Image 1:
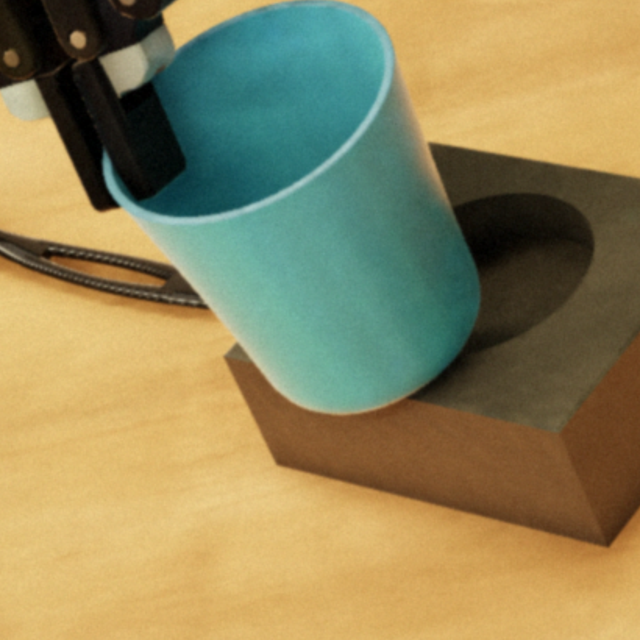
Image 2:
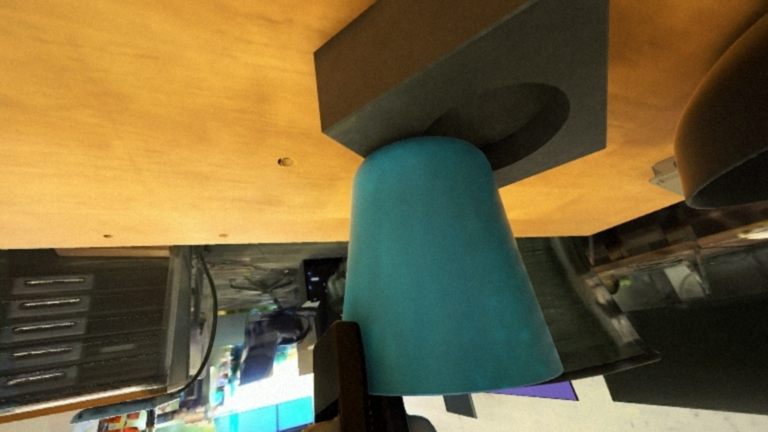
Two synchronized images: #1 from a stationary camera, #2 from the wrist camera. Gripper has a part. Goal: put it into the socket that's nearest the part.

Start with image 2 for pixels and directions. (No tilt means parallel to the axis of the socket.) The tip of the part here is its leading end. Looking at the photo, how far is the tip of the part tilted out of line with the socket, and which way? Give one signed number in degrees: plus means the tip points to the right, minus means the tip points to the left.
5.3°
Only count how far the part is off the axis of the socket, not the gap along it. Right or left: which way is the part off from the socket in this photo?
It's off to the left.
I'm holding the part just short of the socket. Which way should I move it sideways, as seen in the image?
Right.
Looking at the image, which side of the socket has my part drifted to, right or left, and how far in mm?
Left, 31.8 mm
